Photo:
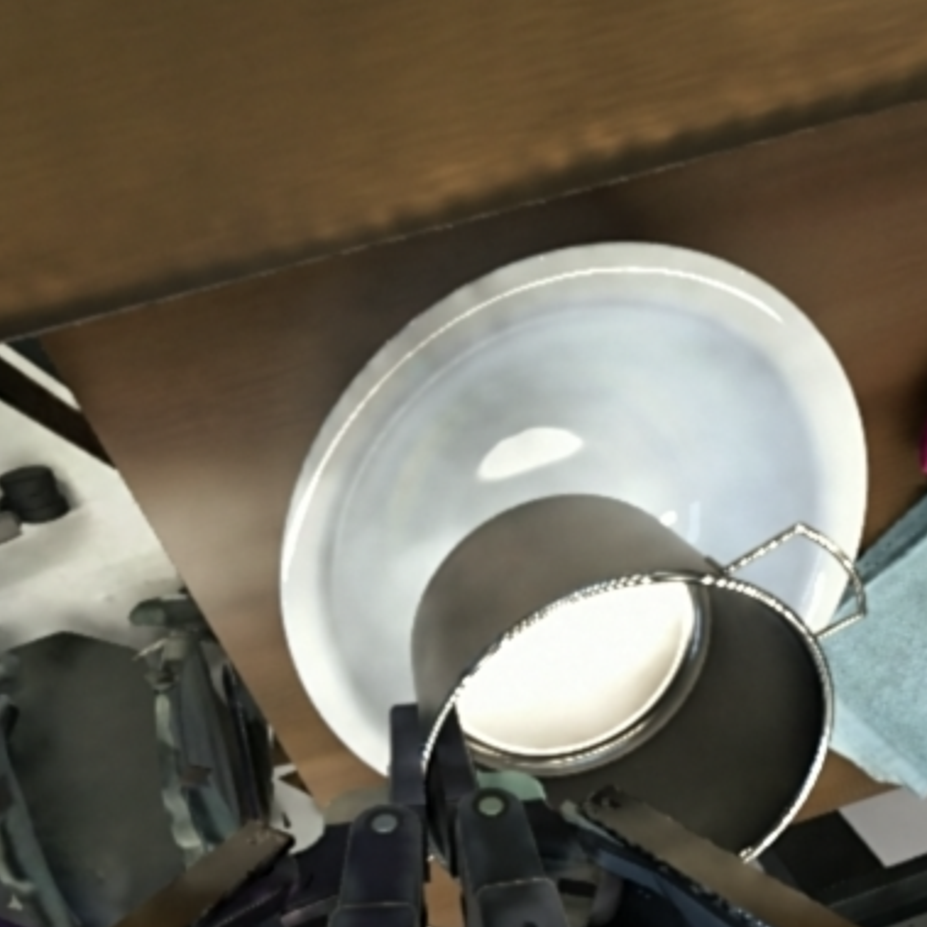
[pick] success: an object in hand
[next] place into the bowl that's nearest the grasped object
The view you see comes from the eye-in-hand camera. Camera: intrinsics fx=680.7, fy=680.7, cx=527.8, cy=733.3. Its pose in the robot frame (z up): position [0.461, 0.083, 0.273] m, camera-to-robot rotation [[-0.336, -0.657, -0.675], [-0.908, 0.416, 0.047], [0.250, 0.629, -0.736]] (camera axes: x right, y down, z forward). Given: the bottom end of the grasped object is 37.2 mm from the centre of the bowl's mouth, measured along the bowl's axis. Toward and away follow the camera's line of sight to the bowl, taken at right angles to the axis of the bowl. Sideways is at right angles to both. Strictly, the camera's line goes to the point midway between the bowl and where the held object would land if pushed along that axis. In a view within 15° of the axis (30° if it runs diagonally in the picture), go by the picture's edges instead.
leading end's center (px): (561, 644)
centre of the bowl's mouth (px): (594, 603)
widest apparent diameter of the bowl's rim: 574 px
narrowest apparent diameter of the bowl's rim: 472 px
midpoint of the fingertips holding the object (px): (425, 737)
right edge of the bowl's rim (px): (842, 448)
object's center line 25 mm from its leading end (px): (583, 686)
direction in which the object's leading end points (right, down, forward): [-0.20, -0.55, 0.81]
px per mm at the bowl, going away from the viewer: 2.3
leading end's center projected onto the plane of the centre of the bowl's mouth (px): (530, 586)
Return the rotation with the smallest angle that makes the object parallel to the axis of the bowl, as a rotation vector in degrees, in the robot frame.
[0, -6, 0]
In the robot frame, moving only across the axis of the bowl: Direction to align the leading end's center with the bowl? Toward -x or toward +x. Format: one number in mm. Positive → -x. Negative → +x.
17.5
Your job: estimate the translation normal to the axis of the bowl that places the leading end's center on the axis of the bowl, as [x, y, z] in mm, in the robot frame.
[-17.5, -18.8, 0.0]
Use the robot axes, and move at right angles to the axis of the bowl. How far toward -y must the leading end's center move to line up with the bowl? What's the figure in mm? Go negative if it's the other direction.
18.8
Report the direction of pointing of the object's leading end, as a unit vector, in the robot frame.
[-0.11, -0.01, -0.99]
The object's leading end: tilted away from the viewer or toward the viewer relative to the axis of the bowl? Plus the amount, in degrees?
away, 6 degrees
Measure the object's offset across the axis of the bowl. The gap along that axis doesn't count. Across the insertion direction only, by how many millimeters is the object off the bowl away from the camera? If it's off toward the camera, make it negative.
-20.0 mm
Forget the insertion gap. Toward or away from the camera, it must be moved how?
Away from the camera
